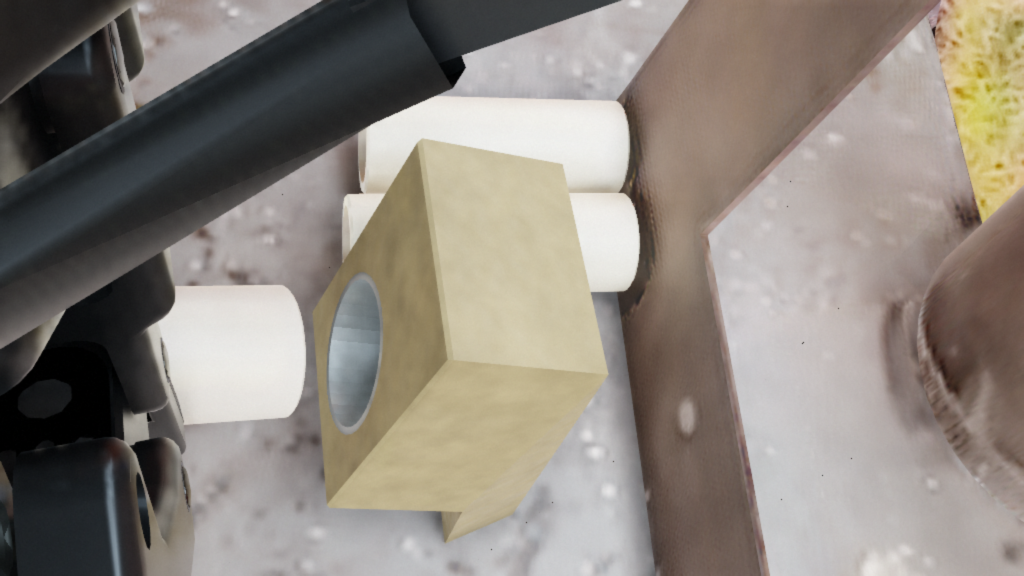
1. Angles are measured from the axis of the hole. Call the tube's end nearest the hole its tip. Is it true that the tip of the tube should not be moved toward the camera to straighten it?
No
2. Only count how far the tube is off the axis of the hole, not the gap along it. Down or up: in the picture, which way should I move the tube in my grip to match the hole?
up
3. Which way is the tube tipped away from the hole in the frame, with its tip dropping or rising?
rising
